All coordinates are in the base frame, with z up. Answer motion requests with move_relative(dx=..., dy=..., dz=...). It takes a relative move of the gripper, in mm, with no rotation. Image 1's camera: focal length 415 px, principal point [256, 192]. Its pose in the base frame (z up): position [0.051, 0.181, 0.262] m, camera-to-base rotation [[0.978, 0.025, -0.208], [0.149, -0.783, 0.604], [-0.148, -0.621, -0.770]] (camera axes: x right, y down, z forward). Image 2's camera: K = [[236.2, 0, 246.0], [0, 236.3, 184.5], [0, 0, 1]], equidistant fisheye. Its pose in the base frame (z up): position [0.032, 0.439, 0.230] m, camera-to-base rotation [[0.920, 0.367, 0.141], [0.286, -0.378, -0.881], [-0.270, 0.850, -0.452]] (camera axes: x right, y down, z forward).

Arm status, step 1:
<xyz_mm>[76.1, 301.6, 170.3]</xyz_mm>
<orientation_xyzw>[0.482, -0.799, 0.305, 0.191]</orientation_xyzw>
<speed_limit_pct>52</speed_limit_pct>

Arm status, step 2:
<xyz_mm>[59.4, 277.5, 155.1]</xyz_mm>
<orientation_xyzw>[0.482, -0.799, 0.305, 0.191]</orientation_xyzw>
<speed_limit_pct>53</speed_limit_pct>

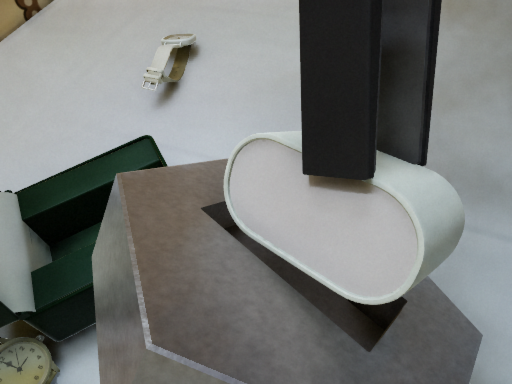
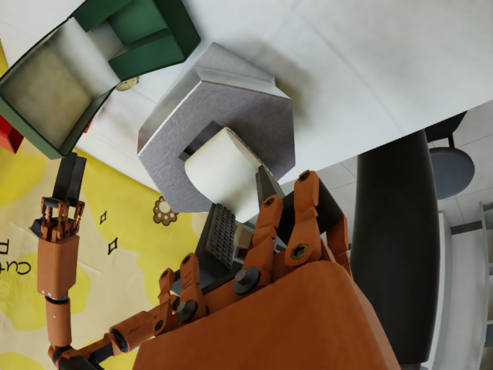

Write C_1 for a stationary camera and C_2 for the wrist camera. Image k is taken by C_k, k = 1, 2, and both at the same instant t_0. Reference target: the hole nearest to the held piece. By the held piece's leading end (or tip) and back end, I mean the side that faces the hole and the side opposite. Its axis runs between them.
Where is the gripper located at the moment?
[59.4, 277.5, 155.1]
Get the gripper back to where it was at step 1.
move_relative(dx=16.7, dy=24.1, dz=15.2)
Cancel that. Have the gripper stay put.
move_relative(dx=0.0, dy=0.0, dz=0.0)
